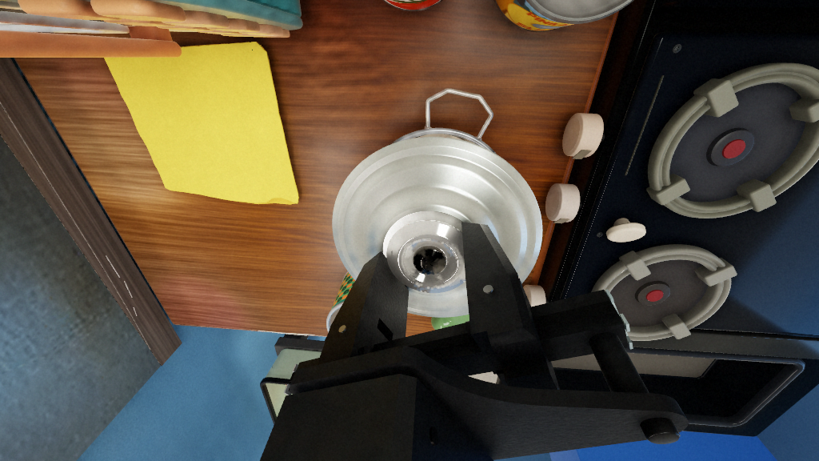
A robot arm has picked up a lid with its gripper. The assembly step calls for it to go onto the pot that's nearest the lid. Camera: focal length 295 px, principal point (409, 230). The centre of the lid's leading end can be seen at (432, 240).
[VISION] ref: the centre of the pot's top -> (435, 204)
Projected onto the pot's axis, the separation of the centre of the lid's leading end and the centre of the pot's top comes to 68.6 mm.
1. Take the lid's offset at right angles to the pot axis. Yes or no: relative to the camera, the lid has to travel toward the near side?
No
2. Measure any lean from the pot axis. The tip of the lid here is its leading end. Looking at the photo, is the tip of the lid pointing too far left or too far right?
It's pointing too far right.
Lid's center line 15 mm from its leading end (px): (429, 260)
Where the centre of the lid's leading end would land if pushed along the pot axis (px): (433, 184)
